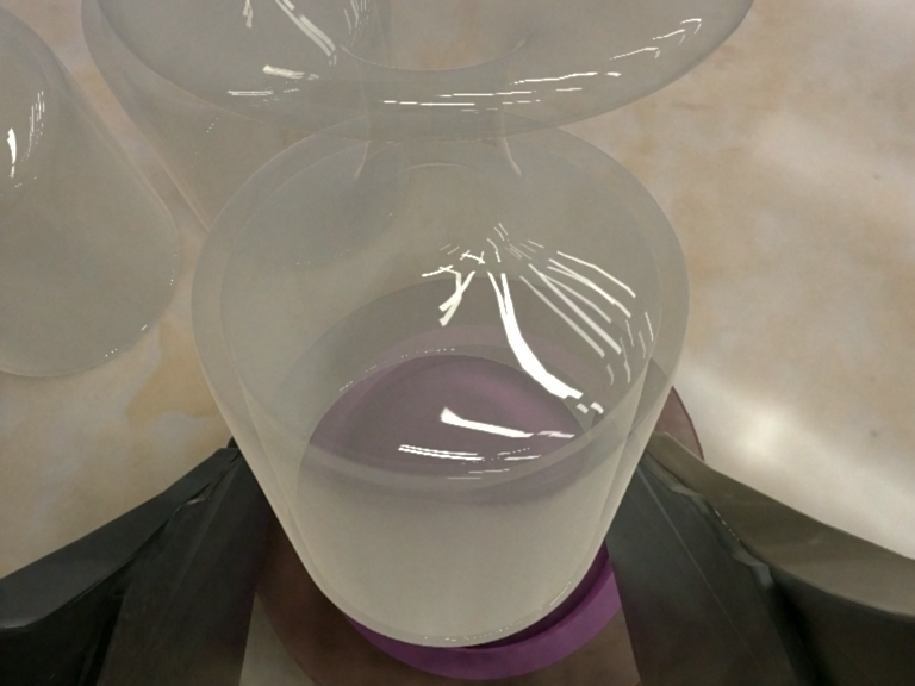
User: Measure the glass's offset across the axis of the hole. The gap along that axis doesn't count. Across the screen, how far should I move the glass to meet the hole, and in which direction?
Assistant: 6.5 mm to the right
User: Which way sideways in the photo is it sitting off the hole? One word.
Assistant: left
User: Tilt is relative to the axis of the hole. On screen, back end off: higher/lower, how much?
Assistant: Higher, 16°
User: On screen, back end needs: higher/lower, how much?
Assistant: Lower, 16°
